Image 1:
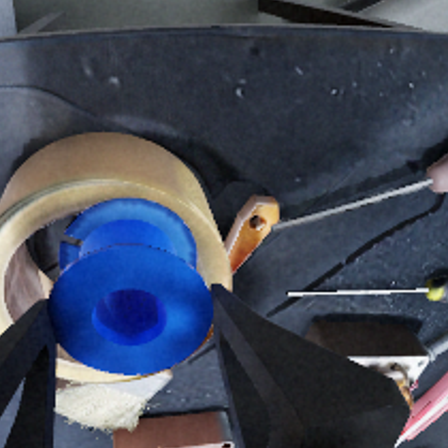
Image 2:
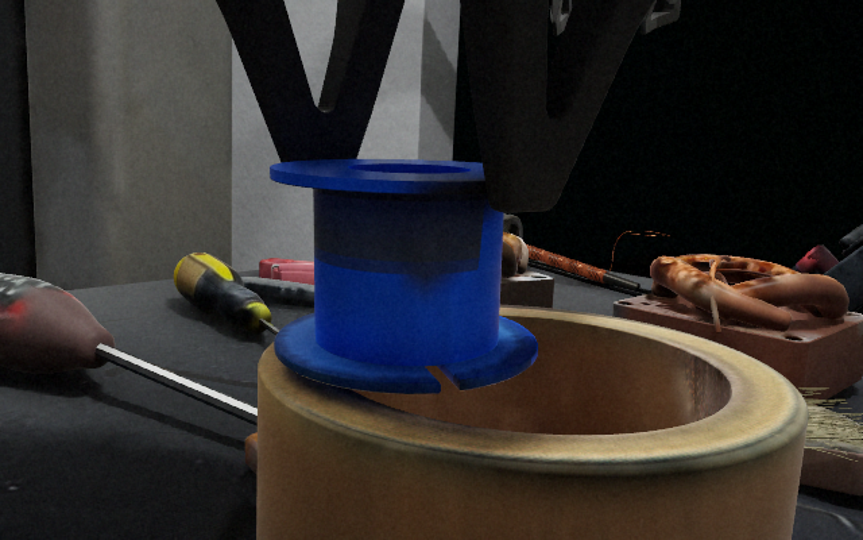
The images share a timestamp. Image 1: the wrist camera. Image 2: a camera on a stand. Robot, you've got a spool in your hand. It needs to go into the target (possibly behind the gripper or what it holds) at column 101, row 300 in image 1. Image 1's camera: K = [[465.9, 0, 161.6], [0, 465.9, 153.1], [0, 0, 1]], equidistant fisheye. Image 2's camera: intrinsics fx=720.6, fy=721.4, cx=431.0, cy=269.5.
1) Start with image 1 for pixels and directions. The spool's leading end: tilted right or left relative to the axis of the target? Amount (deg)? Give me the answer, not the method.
1° right
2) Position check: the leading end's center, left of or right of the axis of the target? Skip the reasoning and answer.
Right
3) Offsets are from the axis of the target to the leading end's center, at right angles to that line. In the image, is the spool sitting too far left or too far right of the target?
Right
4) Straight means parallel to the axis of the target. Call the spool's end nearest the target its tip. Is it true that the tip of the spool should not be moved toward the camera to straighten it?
No
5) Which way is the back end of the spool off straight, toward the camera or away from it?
Toward the camera, by 3°.
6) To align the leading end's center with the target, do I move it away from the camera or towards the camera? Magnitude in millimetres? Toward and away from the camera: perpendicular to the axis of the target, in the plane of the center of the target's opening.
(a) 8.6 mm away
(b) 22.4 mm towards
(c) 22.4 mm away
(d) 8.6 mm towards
c
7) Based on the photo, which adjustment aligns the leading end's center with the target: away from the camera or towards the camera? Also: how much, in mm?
22.4 mm away
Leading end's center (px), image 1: (127, 259)
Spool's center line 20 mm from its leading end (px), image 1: (128, 291)
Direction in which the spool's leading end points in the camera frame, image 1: [-0.08, -0.33, 0.94]
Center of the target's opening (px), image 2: (523, 358)
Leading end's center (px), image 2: (407, 345)
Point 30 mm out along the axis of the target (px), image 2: (534, 212)
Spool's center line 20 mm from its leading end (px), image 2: (409, 243)
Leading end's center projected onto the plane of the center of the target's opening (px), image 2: (406, 363)
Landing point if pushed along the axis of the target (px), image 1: (127, 253)
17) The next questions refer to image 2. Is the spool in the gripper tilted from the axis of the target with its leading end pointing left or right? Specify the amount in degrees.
1° right
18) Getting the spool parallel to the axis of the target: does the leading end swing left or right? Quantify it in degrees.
1° left
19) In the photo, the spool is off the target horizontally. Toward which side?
The left side
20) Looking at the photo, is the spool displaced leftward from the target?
Yes
